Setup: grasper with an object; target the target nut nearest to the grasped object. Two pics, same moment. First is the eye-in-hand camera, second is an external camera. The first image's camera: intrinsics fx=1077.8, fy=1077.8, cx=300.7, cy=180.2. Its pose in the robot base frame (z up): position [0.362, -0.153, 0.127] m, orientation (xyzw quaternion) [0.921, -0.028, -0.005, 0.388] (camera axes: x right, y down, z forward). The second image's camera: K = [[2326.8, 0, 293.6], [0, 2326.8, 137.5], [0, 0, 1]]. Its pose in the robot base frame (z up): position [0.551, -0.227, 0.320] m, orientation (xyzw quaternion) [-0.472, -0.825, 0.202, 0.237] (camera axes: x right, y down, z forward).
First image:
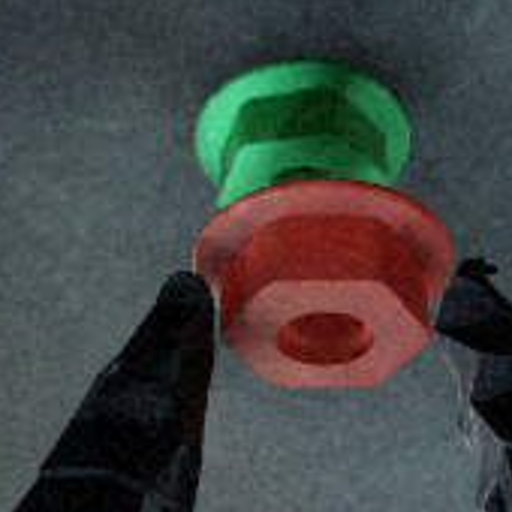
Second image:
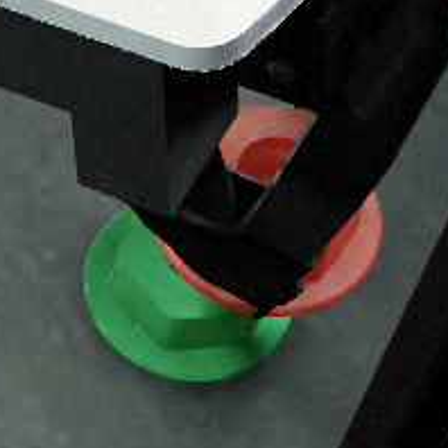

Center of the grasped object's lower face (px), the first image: (322, 258)
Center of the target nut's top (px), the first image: (303, 195)
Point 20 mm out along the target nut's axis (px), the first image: (305, 299)
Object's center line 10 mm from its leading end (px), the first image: (324, 321)
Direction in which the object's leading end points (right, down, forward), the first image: [-0.01, -0.75, 0.66]
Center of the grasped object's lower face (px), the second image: (266, 221)
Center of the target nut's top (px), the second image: (202, 249)
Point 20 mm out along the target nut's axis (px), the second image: (224, 180)
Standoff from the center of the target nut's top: 20 mm
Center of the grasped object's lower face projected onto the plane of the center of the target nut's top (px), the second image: (242, 289)
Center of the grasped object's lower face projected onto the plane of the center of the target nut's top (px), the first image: (319, 154)
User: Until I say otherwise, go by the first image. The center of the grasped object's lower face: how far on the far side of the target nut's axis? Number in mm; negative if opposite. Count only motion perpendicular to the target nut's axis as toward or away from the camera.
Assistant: -9
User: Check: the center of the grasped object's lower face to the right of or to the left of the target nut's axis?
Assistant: Right
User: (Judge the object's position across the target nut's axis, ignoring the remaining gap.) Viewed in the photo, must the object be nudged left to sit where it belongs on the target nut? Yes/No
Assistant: Yes
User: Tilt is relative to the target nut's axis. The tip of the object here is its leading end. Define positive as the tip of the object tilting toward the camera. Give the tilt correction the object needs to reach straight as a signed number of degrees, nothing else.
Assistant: -3
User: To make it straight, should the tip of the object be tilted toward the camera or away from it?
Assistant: The tip should be tilted 3° away from the camera.
